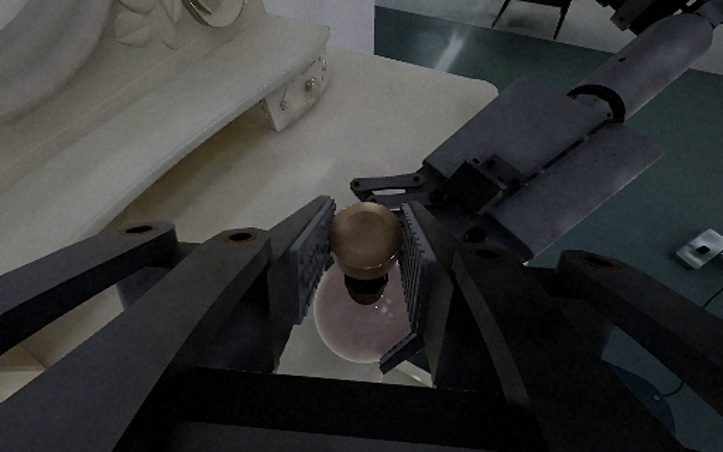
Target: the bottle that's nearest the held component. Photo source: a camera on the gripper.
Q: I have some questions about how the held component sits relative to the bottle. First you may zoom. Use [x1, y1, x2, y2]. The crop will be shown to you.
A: [310, 160, 460, 310]
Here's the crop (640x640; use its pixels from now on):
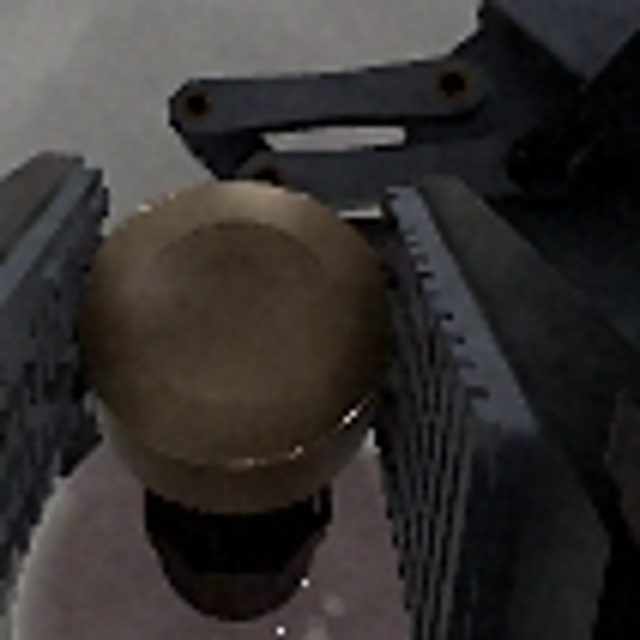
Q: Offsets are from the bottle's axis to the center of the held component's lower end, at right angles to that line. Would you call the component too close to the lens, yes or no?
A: No
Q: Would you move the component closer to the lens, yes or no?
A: Yes
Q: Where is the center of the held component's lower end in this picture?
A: (234, 376)
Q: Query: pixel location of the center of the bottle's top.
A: (237, 479)
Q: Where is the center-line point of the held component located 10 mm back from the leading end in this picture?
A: (235, 332)
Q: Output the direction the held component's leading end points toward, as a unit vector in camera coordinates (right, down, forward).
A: [0.00, 0.49, 0.87]
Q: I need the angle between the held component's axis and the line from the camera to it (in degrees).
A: 24
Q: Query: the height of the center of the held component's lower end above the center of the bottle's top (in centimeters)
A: 2.3
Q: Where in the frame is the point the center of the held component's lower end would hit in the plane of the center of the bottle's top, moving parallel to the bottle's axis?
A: (234, 454)
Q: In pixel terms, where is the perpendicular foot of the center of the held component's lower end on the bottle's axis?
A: (237, 404)
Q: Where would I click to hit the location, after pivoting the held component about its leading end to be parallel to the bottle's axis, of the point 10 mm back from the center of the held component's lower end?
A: (234, 332)
